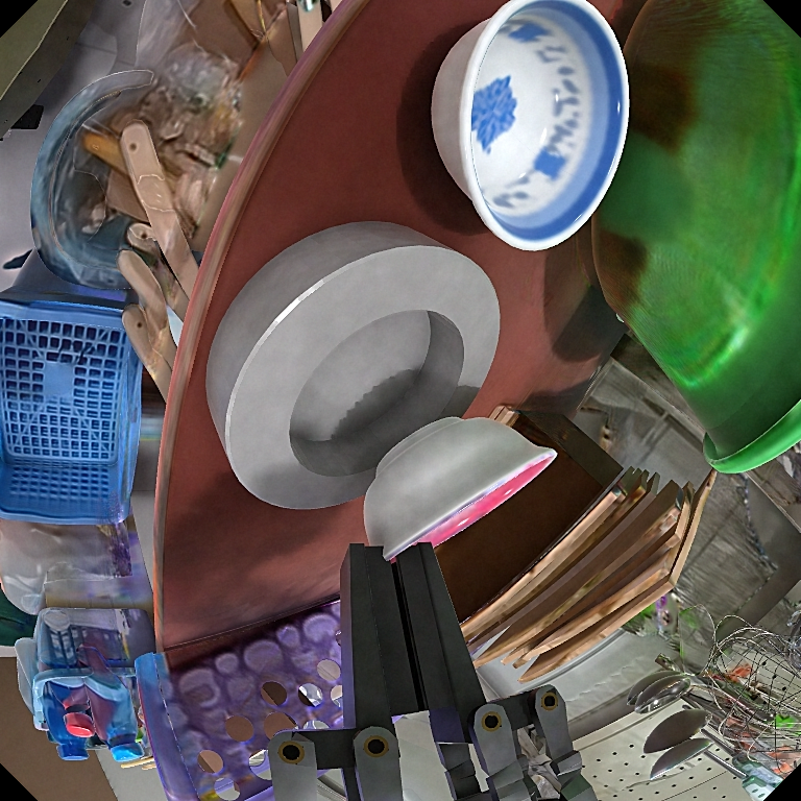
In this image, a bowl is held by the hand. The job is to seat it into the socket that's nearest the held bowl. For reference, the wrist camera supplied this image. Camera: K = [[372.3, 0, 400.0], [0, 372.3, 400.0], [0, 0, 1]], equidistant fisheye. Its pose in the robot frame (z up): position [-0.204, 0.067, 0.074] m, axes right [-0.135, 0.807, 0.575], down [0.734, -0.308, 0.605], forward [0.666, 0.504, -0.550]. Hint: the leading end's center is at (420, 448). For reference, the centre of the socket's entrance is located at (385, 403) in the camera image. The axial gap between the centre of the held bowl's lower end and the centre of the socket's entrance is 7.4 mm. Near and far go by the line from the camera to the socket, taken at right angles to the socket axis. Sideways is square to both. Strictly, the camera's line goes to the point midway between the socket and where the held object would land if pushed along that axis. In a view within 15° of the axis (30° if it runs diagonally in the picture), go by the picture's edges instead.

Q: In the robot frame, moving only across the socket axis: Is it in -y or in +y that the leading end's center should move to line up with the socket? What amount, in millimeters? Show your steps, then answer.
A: Move right ≈ 1.9 mm, along [-0.56, 0.83, 0.00]
Move away from the camera ≈ -30.5 mm, along [0.83, 0.56, 0.00]
y: 1.9 × 0.83 + -30.5 × 0.56 = -15.5 mm
=> -y, 15.5 mm
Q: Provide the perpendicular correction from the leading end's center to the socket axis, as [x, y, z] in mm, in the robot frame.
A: [-26.3, -15.6, 0.0]
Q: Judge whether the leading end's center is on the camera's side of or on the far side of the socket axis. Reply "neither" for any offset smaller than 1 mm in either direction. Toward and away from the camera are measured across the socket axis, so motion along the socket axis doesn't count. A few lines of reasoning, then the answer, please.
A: Leading end at (420, 448), socket at (385, 403)
Gap along the axis ≈ 7.4 mm
Pushed straight in, it lands at (409, 436)
Its miss has a component of 40.6 px away from the camera
Scale that way ≈ 1.33 px/mm
Offset = 40.6 / 1.33 = 30.5 mm
=> far side
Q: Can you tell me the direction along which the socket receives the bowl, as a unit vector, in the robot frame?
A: [0.00, 0.00, -1.00]
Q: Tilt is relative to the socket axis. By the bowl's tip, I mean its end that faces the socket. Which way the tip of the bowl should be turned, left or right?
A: It should be turned to the left.
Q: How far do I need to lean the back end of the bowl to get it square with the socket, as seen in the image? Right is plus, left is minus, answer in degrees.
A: 8°
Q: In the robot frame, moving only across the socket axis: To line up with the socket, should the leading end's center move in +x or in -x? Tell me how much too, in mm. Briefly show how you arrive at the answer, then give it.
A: Move right ≈ 1.9 mm, along [-0.56, 0.83, 0.00]
Move away from the camera ≈ -30.5 mm, along [0.83, 0.56, 0.00]
x: 1.9 × -0.56 + -30.5 × 0.83 = -26.4 mm
=> -x, 26.4 mm
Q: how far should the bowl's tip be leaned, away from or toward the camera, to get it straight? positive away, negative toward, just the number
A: +8°
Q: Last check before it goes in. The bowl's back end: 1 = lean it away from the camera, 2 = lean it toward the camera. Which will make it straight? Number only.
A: 2
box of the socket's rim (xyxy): [289, 310, 463, 476]
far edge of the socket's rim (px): (417, 439)
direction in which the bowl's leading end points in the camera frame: [-0.50, -0.75, 0.42]
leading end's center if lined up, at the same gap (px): (397, 416)
